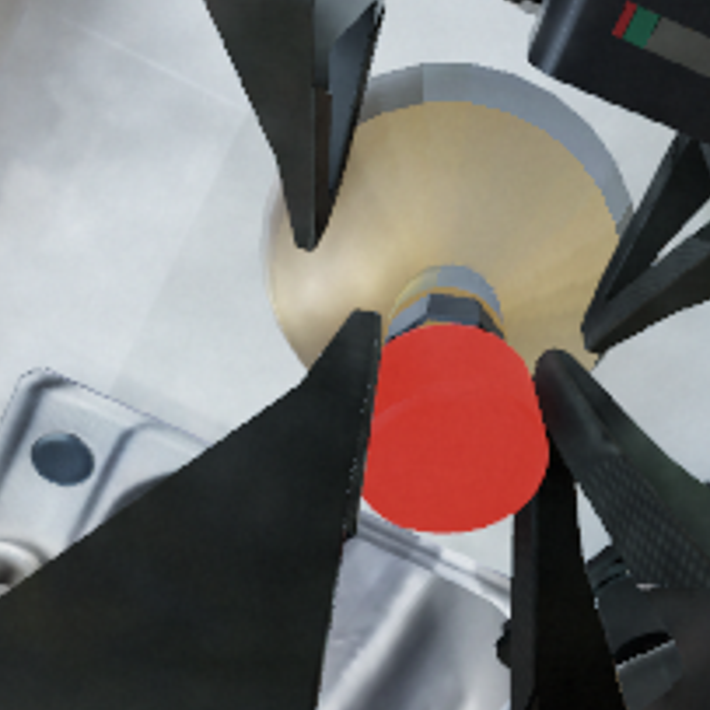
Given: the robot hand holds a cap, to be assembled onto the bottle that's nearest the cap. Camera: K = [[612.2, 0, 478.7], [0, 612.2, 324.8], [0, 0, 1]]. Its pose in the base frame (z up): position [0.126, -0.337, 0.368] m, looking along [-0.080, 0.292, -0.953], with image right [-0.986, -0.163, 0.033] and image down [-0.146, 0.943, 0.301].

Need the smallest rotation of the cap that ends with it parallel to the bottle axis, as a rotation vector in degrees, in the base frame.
[13, 5, 0]
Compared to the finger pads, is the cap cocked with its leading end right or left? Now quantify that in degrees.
right, 0.1°
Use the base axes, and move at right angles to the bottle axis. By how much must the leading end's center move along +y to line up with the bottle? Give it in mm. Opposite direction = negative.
-0.1
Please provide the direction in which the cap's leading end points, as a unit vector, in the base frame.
[0.08, -0.23, -0.97]
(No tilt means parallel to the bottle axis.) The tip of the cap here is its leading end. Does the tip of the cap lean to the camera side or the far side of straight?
It leans to the camera side, by 13.5°.
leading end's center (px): (446, 393)
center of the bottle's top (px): (443, 376)
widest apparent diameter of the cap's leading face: 170 px
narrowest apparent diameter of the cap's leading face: 135 px
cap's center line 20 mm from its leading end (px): (450, 470)
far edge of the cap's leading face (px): (441, 456)
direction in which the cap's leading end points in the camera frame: [-0.08, -0.52, 0.85]
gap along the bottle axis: 7.7 mm
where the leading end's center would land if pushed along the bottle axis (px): (446, 377)
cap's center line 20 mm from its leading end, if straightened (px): (443, 445)
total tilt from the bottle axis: 14.0°
